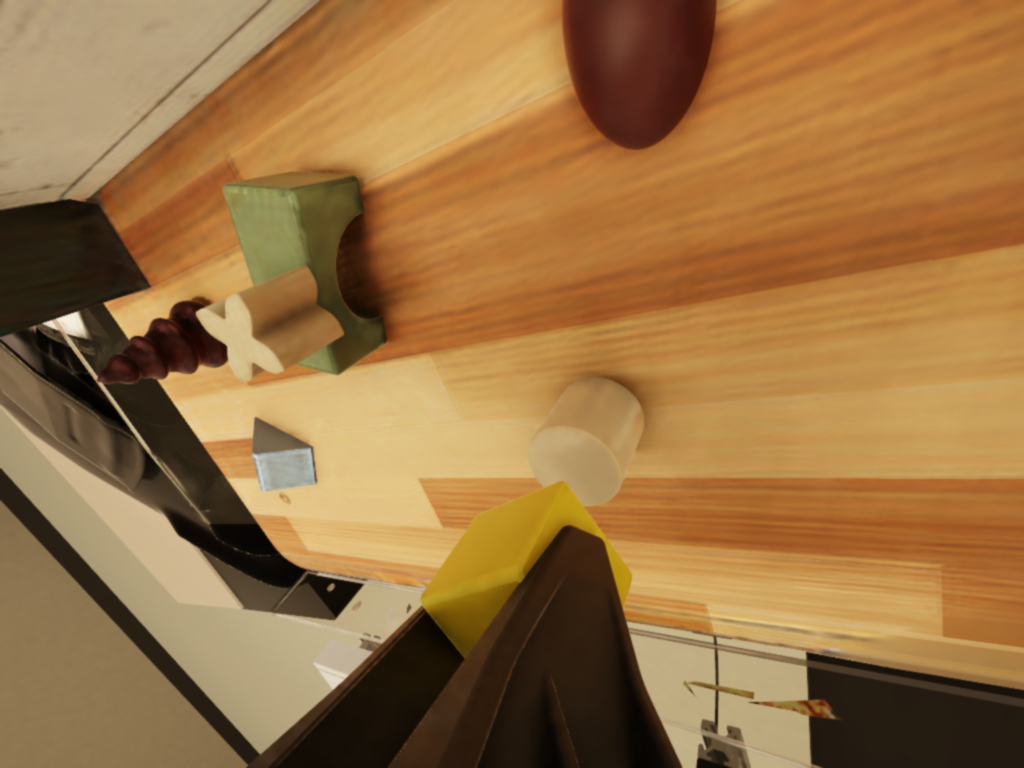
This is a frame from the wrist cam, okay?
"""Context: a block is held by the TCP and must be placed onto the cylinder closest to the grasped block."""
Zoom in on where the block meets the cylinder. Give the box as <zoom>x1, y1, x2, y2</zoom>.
<zoom>420, 390, 660, 630</zoom>
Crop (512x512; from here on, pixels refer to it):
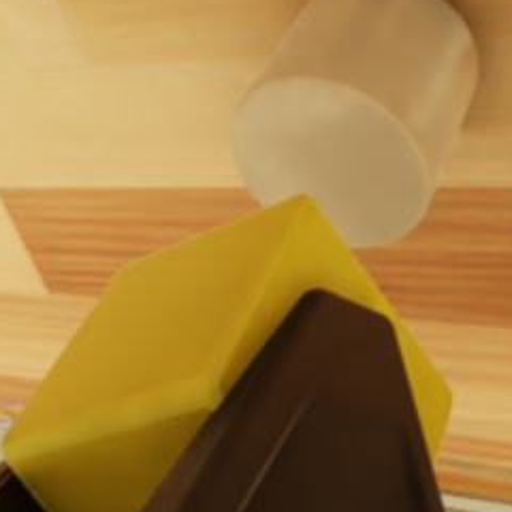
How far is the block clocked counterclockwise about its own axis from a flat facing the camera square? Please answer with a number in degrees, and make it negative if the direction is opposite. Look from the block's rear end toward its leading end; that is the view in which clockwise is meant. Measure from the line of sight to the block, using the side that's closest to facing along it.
-34.9
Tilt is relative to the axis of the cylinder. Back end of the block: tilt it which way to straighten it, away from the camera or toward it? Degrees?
Away from the camera, 6.1°
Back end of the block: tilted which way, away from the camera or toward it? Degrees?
Toward the camera, 6.1°
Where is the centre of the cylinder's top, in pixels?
(324, 168)
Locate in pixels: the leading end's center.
(281, 324)
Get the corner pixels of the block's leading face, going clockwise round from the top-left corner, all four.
(121, 261), (307, 184), (459, 394), (259, 442)
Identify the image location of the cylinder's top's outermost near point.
(360, 95)
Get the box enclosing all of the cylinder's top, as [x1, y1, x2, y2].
[228, 79, 430, 249]
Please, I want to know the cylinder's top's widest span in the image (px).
216 px
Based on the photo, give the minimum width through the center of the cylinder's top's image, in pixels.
153 px
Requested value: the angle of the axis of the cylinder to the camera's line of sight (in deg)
44.6 degrees
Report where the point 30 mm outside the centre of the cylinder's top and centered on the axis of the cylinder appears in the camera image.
(236, 333)
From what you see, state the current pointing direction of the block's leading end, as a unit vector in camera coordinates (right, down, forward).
[0.39, -0.41, 0.82]
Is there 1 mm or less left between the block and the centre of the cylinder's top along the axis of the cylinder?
No
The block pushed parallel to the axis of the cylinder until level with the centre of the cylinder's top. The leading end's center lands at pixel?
(351, 182)
